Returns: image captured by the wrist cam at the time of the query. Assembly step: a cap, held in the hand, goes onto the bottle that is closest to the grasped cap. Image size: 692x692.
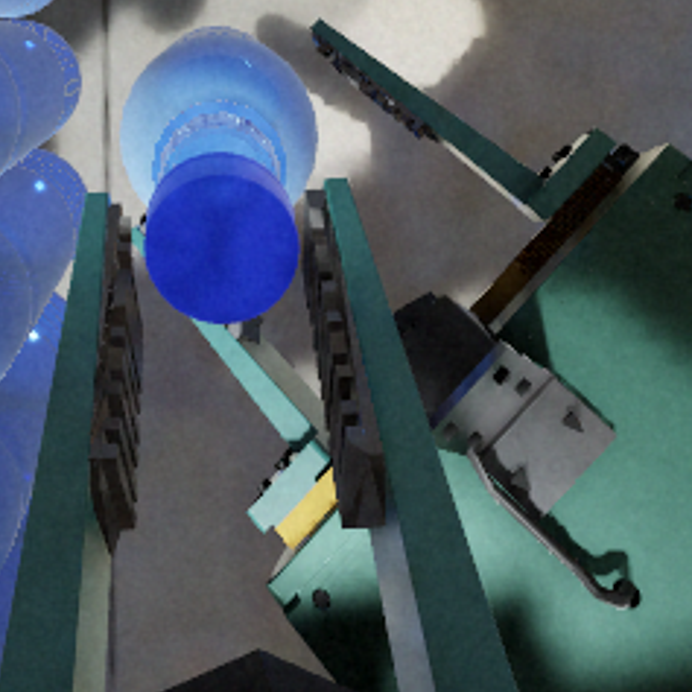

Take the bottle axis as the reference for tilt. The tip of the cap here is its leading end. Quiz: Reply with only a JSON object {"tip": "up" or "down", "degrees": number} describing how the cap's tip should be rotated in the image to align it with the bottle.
{"tip": "down", "degrees": 7}

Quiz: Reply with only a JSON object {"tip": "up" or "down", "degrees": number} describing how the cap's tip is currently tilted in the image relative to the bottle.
{"tip": "up", "degrees": 7}

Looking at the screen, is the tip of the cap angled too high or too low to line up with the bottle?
Too high

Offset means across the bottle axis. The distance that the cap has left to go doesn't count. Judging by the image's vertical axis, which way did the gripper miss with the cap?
Down
